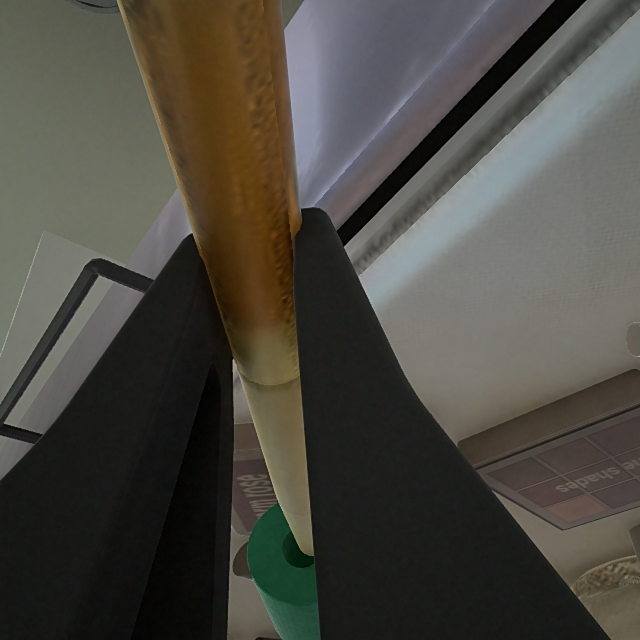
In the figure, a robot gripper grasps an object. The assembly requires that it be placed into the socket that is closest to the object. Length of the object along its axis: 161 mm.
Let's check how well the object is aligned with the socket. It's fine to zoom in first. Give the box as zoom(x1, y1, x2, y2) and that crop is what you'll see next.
zoom(210, 390, 460, 640)
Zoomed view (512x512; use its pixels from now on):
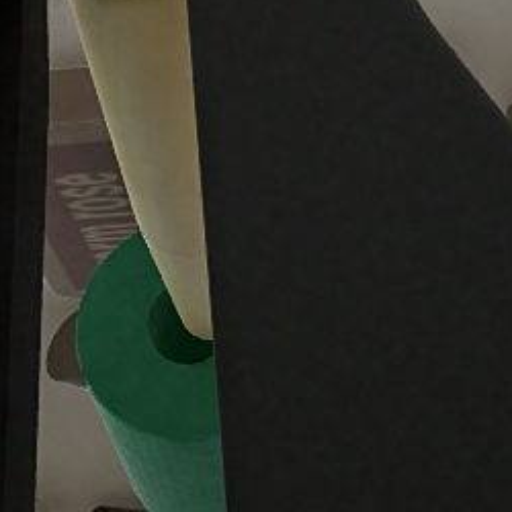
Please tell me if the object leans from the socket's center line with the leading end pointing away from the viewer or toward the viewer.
Away
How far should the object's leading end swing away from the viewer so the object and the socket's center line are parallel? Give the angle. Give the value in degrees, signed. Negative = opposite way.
-5
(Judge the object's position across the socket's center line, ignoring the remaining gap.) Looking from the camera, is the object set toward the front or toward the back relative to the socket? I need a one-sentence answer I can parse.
It is set toward the front.
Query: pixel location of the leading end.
(211, 310)
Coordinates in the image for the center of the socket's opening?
(188, 322)
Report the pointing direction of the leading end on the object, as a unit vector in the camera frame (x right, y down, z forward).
[0.07, 0.59, 0.81]
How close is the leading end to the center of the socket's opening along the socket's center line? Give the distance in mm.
18.2 mm
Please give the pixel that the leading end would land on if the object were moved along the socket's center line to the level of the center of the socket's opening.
(225, 369)
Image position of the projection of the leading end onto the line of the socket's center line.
(171, 260)
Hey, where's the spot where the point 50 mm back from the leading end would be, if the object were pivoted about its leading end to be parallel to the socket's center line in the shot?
(158, 77)
